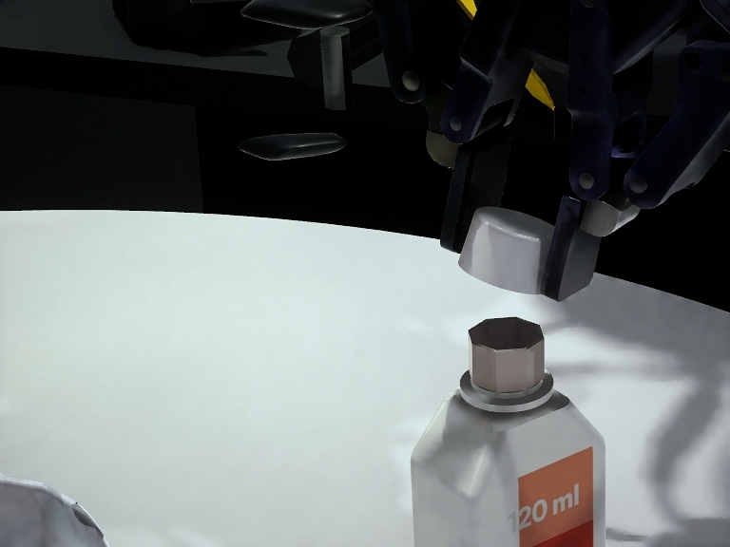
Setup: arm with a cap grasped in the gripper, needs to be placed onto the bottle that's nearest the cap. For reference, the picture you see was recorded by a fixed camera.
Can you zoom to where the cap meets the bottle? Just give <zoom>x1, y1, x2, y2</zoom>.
<zoom>400, 210, 610, 420</zoom>
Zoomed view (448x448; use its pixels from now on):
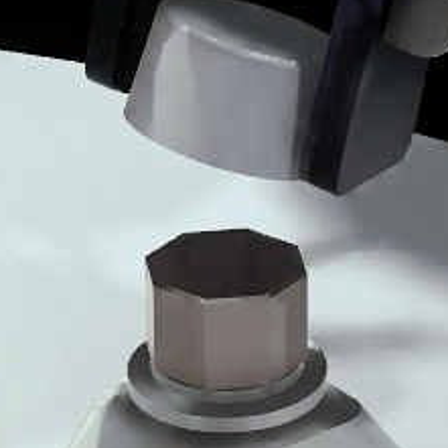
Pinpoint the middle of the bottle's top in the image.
(225, 265)
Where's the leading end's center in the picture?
(221, 140)
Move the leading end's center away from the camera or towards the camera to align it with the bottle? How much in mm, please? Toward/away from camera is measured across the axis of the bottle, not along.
Towards, 0.5 mm
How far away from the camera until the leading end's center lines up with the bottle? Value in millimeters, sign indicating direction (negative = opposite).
-0.5
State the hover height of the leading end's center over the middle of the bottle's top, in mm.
20.6 mm
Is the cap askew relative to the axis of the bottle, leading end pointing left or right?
Left
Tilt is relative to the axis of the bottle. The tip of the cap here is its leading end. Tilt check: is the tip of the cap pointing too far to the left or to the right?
left
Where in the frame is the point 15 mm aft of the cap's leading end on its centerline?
(251, 46)
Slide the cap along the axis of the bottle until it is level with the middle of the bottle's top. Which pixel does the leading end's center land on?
(223, 263)
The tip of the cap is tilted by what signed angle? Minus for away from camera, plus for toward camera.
+11°
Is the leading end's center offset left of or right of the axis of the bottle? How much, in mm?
Left, 0.2 mm
